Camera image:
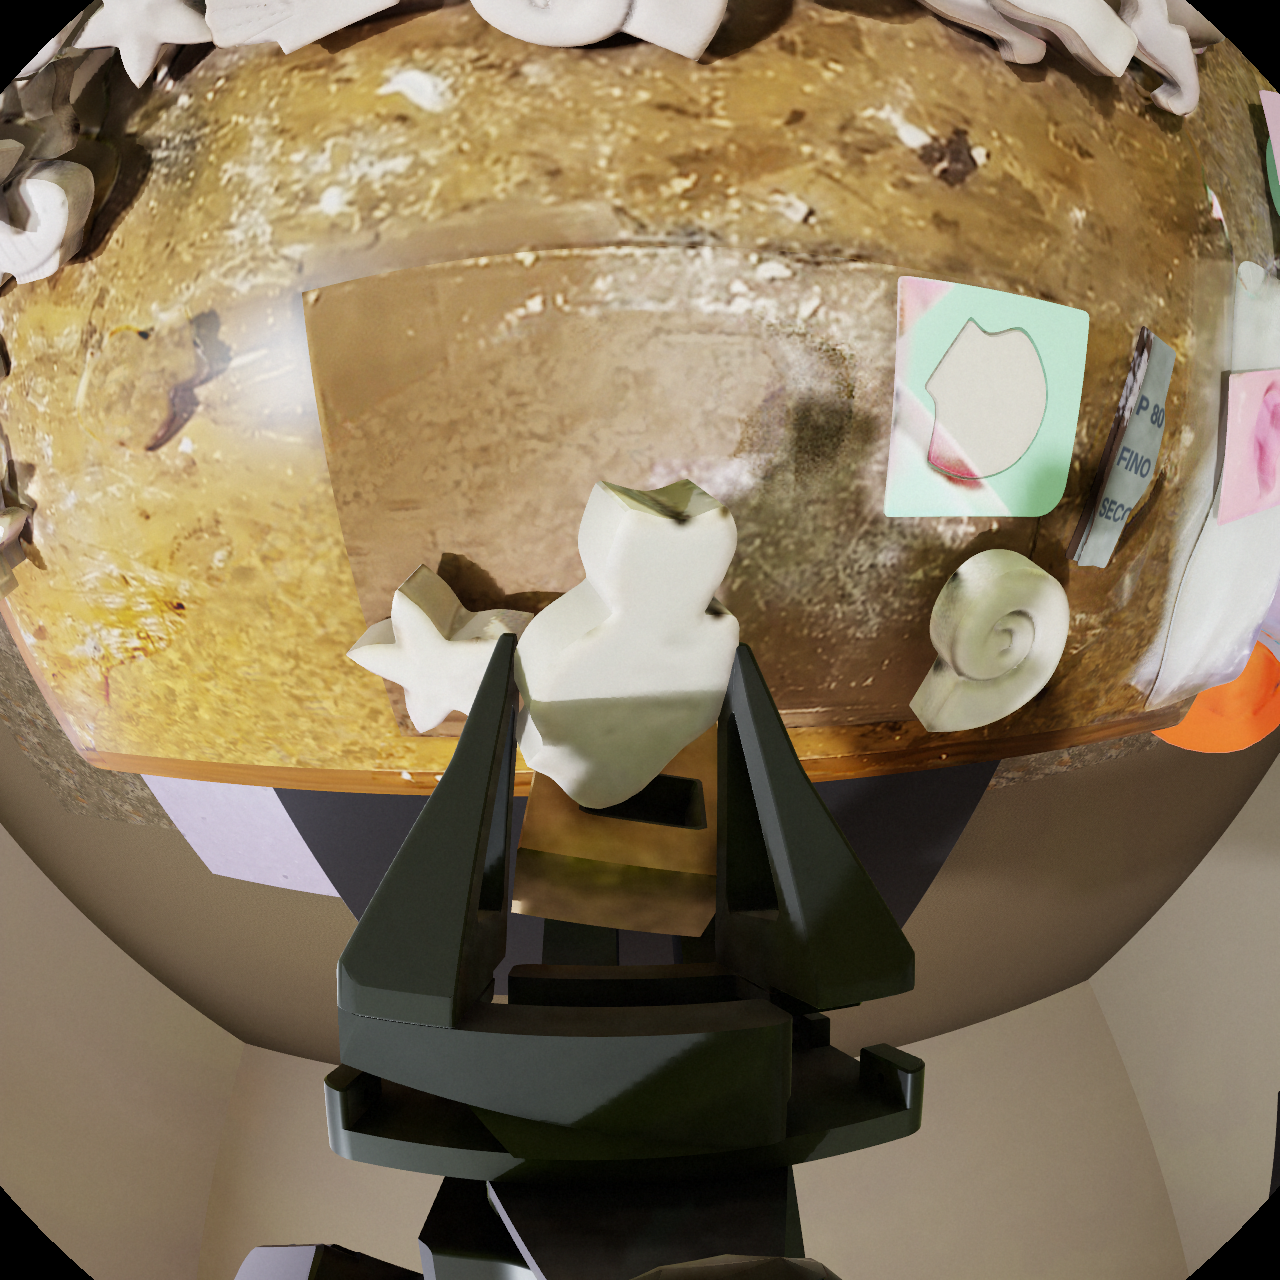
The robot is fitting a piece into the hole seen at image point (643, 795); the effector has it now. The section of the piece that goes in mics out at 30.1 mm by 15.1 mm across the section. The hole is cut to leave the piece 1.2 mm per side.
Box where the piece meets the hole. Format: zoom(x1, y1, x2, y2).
zoom(290, 390, 840, 940)
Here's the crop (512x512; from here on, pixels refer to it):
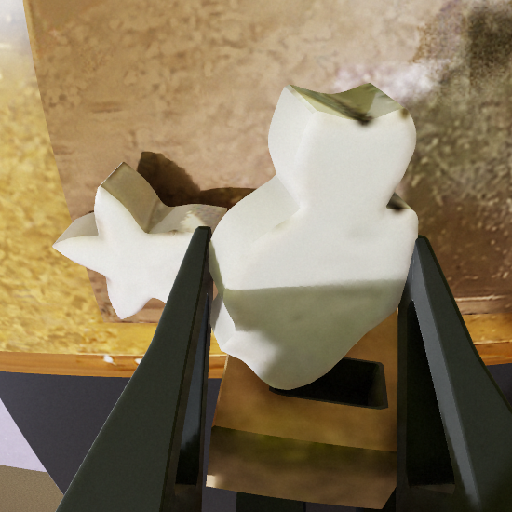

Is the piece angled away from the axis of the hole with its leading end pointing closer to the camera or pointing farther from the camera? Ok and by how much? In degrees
1° farther

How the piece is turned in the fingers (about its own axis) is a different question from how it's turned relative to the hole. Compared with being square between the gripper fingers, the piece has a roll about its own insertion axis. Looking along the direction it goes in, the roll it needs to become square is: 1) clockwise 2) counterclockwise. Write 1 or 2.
1

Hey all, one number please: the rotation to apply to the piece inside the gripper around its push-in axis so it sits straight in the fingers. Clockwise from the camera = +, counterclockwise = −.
20°

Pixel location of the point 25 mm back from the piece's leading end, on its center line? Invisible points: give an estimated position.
[299, 307]

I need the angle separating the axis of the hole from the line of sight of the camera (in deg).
43

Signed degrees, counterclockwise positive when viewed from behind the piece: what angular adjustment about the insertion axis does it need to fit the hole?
-25

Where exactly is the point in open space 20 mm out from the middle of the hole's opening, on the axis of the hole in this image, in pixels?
[344, 329]

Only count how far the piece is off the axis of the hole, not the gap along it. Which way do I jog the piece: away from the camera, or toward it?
away

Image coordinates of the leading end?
[283, 371]

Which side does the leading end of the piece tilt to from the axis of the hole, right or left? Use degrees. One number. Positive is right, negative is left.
-1

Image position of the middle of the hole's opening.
[328, 377]

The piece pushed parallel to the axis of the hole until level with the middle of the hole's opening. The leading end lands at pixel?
[280, 380]
